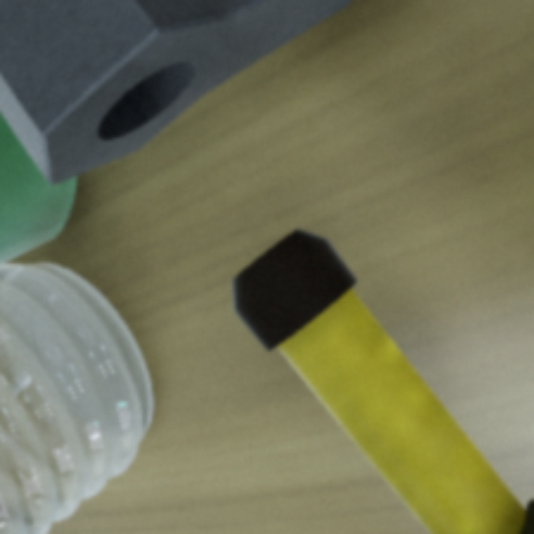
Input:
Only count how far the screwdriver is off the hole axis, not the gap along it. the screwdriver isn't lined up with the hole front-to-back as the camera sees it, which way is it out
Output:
forward, toward the camera
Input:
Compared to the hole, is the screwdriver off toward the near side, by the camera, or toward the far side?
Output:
Toward the near side, 4 mm.
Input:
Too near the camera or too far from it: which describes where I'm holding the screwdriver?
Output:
Too near the camera.
